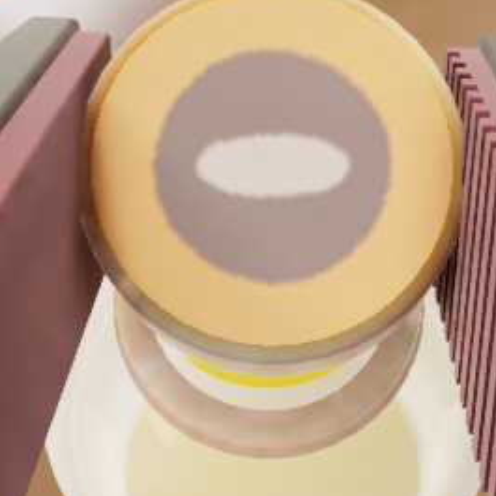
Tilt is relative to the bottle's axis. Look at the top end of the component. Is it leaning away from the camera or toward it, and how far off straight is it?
Toward the camera, 9 degrees
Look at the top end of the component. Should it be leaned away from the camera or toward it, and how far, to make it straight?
Away from the camera, 9 degrees
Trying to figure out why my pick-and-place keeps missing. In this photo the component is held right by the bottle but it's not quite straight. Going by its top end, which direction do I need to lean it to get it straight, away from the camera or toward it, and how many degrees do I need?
Away from the camera, 9°
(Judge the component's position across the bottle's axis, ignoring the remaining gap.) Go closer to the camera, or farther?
Closer.
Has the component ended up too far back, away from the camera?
Yes
